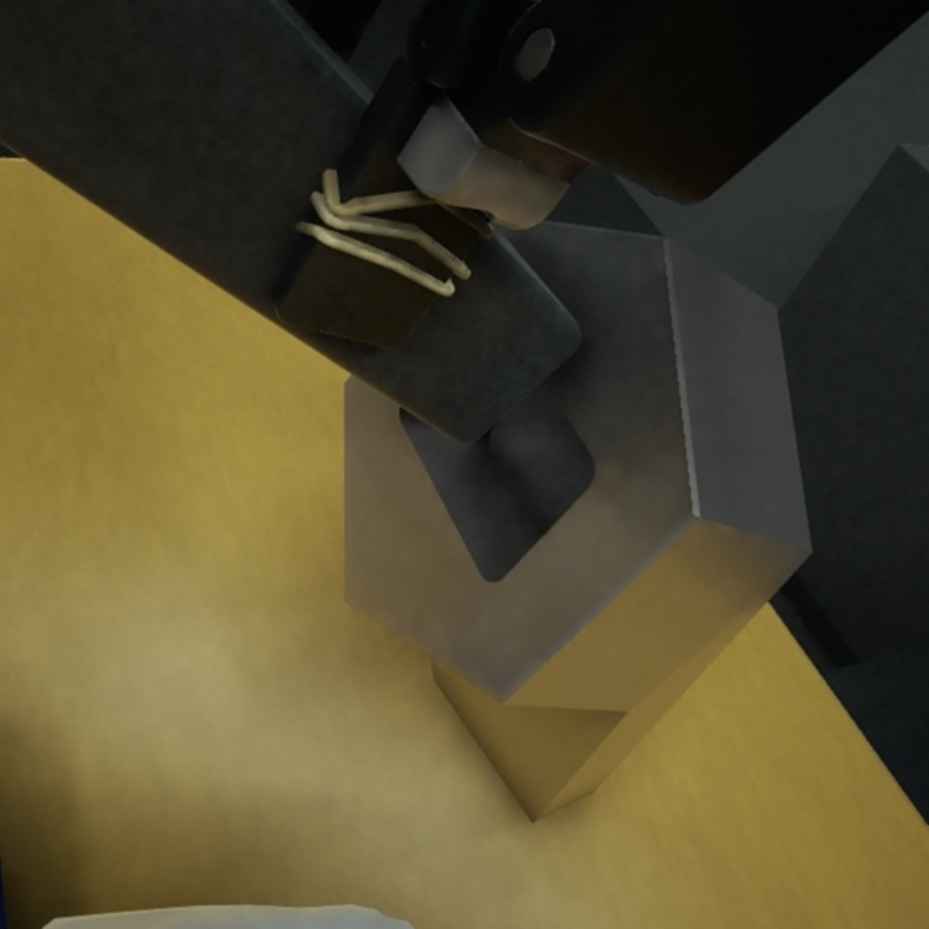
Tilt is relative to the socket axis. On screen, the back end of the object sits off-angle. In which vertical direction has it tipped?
Up

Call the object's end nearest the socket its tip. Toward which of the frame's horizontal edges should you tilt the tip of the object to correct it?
Toward the top edge

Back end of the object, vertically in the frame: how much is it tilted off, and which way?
10.5°, up

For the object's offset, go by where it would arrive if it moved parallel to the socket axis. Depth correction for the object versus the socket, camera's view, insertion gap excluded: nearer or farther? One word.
nearer

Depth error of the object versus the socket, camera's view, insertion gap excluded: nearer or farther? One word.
farther

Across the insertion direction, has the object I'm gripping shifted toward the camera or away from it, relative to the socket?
It has shifted away from the camera.

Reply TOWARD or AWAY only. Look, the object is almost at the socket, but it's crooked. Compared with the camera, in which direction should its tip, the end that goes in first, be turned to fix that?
TOWARD

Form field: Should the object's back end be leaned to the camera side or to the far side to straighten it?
The back end should be leaned 10.2° to the far side.

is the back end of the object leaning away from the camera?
no

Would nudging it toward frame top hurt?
Yes

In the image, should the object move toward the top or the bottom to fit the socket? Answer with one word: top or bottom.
bottom

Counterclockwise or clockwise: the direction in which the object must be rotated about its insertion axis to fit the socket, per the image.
clockwise
